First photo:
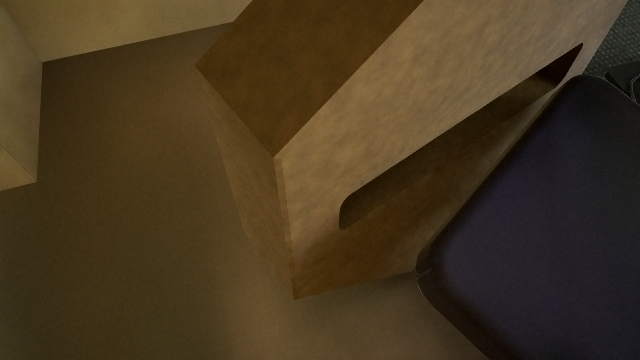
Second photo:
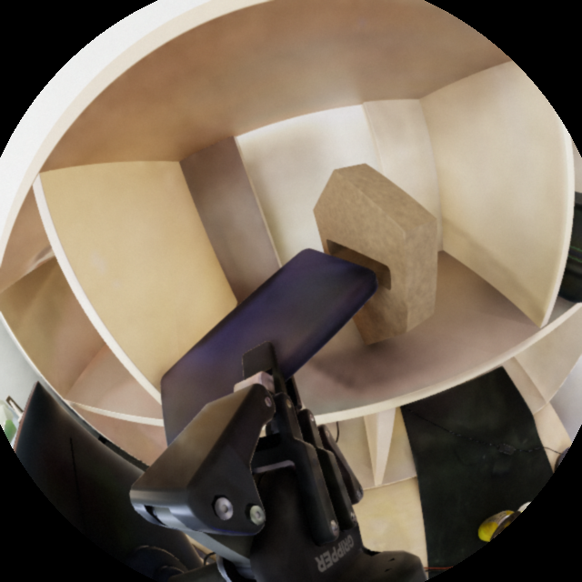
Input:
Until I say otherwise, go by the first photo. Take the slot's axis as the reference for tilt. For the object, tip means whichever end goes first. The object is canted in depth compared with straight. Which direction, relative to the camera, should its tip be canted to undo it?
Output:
Away from the camera
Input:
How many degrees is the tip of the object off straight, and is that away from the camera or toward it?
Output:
19°, toward the camera
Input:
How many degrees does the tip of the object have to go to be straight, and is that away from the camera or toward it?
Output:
19°, away from the camera
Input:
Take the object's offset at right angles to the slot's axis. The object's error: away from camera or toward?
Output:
Toward the camera.
